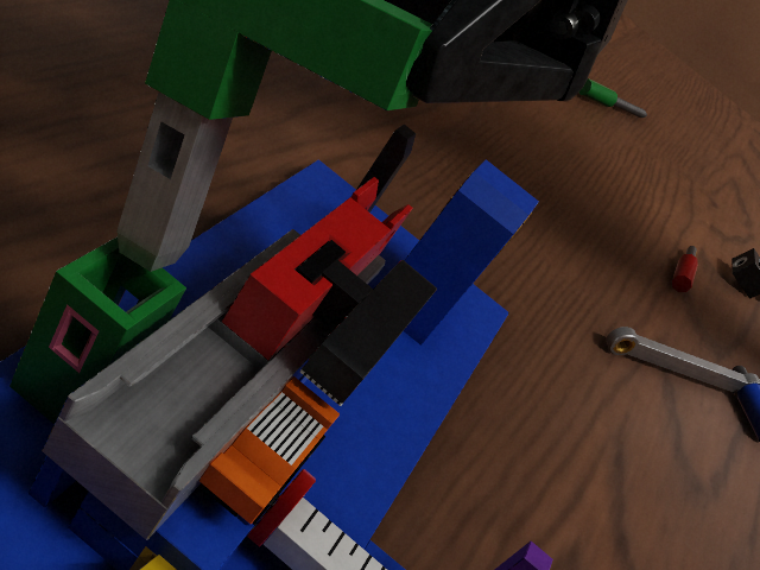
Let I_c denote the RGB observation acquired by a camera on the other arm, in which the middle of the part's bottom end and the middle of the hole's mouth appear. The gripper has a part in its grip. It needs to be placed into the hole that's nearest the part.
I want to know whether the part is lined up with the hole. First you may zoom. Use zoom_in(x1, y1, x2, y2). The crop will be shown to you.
zoom_in(0, 80, 290, 370)
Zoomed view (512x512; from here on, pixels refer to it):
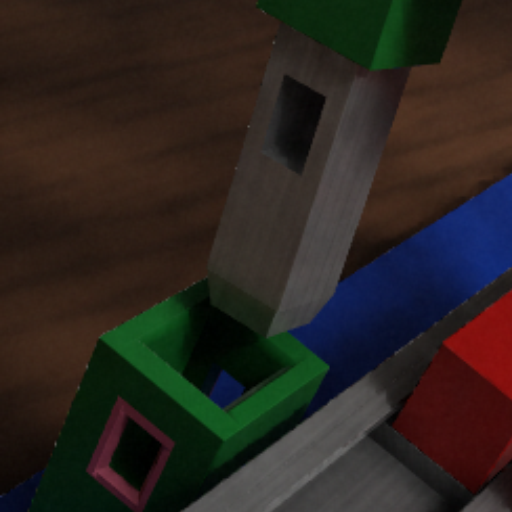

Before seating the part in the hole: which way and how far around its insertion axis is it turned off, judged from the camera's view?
clockwise 4.7°

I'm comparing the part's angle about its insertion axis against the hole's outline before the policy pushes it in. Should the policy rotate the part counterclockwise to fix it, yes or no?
Yes.

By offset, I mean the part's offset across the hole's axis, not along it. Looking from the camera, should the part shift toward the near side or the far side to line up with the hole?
Near side

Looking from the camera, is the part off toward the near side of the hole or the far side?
Far side

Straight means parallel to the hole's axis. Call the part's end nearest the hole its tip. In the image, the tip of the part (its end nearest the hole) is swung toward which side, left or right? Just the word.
right

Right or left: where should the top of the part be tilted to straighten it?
right

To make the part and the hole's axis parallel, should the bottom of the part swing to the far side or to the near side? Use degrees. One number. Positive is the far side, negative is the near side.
14.4

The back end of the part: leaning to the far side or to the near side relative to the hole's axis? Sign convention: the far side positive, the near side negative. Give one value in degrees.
14.4

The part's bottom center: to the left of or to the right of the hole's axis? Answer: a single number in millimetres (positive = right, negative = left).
3.0

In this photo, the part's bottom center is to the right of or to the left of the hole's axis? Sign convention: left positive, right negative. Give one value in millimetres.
-3.0

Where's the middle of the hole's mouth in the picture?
(219,351)

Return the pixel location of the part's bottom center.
(260,314)

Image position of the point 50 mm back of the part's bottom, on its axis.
(358,10)

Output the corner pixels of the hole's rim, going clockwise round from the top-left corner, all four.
(141,339), (213,297), (294,363), (226,409)

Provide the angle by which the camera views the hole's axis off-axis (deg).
46.8°

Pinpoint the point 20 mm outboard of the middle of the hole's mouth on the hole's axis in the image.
(264,259)

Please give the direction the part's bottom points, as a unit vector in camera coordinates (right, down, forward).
[-0.38, 0.84, 0.39]

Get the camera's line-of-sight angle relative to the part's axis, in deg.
63.3°

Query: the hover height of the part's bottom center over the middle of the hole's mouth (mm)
4.7 mm

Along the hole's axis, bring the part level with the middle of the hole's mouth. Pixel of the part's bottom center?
(250,334)

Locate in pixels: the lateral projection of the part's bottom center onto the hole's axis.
(229,330)
